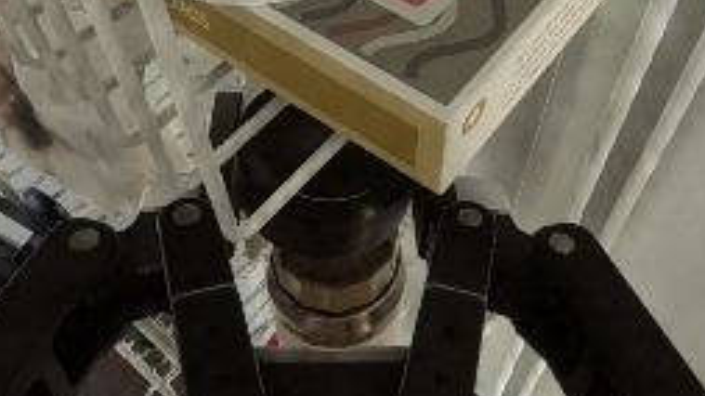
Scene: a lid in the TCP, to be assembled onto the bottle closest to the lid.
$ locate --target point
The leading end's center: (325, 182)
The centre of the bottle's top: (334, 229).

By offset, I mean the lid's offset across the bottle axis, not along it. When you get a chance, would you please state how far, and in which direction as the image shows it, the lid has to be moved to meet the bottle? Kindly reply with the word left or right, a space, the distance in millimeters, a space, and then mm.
right 1.5 mm
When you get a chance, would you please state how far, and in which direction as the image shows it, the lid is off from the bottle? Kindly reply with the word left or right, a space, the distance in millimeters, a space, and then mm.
left 1.5 mm
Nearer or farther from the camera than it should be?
nearer
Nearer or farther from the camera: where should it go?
farther
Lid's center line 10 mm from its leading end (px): (326, 159)
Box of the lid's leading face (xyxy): [238, 114, 410, 260]
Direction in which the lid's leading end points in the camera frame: [-0.10, 0.61, 0.78]
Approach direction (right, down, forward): [-0.02, 0.62, 0.79]
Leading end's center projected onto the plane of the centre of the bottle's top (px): (330, 244)
